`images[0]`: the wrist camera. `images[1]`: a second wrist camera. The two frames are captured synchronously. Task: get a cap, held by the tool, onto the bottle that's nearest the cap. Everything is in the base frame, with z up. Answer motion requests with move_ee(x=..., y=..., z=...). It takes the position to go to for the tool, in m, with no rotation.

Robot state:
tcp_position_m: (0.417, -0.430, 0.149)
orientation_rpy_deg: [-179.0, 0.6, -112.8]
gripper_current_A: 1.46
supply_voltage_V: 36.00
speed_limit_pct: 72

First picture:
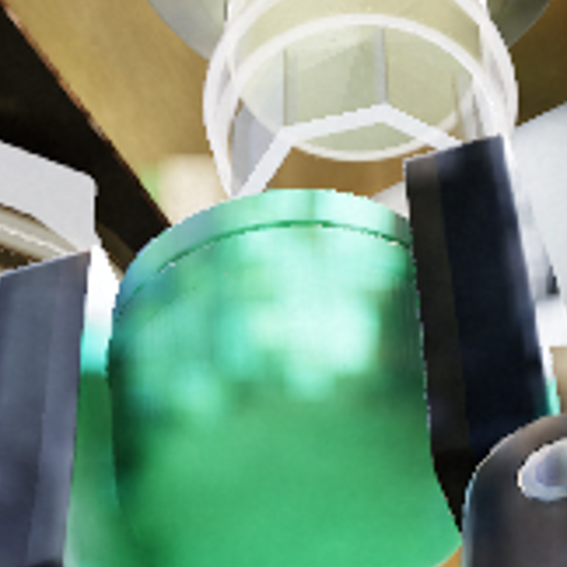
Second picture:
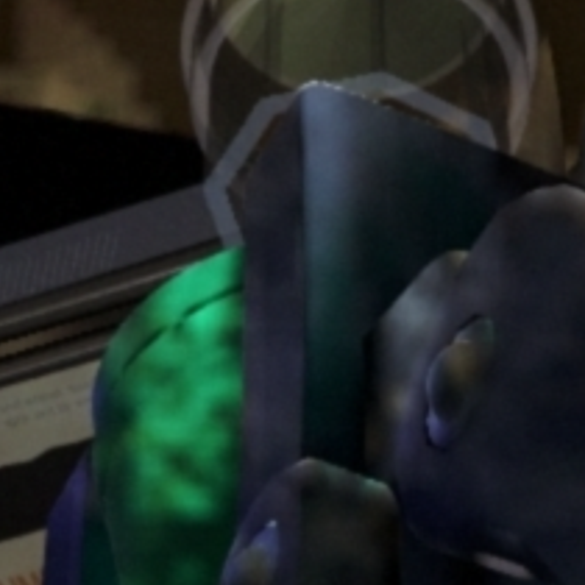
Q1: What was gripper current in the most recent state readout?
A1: 1.46 A
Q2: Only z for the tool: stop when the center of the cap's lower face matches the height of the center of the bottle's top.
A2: move_ee(x=0.417, y=-0.430, z=0.136)
